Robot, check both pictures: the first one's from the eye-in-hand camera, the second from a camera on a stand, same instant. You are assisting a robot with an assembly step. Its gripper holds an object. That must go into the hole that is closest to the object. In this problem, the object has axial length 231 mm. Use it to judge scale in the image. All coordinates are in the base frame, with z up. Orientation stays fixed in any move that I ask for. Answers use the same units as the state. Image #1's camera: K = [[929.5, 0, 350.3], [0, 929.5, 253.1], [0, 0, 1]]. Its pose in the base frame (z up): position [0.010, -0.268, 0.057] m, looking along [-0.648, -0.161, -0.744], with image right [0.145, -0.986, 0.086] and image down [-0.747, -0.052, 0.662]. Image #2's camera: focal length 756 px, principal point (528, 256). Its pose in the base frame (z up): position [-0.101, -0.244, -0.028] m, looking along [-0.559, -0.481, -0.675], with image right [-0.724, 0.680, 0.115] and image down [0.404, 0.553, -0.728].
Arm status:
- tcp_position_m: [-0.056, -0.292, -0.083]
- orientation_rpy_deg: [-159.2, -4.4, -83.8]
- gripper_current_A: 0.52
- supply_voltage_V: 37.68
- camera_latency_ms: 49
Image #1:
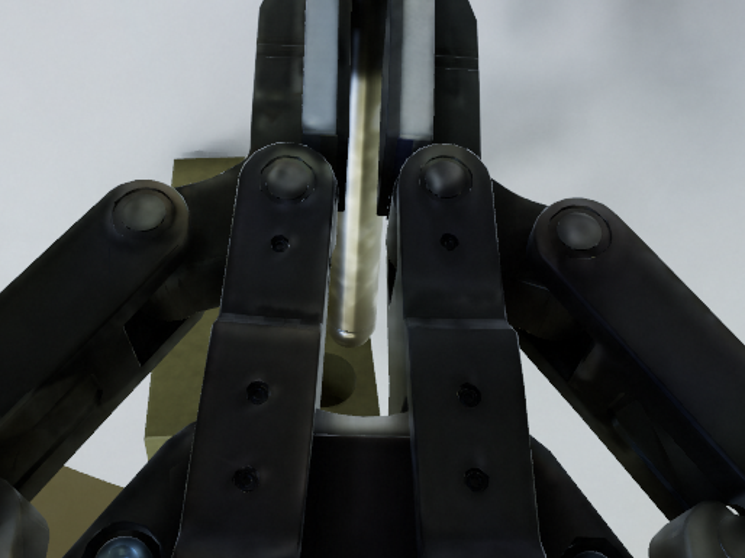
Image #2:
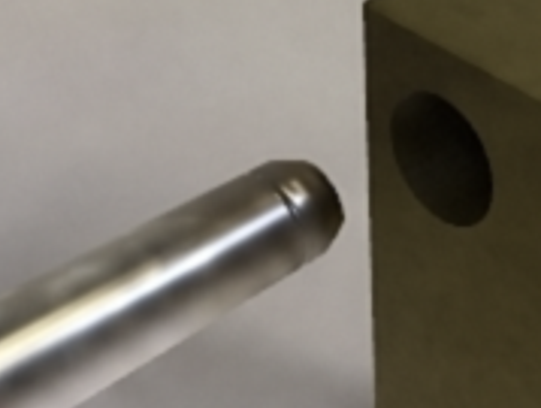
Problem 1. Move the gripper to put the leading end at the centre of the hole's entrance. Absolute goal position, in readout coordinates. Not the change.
[-0.067, -0.287, -0.081]
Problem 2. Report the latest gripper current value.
0.52 A
